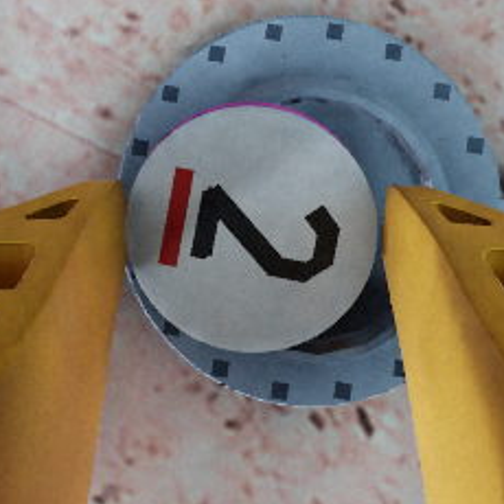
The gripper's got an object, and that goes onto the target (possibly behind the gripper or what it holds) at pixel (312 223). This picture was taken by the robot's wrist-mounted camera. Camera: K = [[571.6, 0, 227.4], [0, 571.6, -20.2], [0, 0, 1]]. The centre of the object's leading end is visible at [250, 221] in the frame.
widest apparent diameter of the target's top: 283 px
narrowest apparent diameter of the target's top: 273 px
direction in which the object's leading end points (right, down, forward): [0.03, -0.05, 1.00]
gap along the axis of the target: 5.1 mm
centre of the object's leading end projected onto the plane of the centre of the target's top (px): [250, 210]
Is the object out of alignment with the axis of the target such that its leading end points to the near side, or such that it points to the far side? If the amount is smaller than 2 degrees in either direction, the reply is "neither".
near side
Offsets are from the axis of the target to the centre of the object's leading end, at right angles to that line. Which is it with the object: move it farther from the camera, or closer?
Move it farther from the camera, 4.2 mm.
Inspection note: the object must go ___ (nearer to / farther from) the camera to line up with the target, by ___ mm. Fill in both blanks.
Farther from, 4.2 mm
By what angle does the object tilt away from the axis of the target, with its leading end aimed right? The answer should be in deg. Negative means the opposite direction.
+1.7
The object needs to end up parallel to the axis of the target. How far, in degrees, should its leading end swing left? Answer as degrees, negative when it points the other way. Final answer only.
+1.7
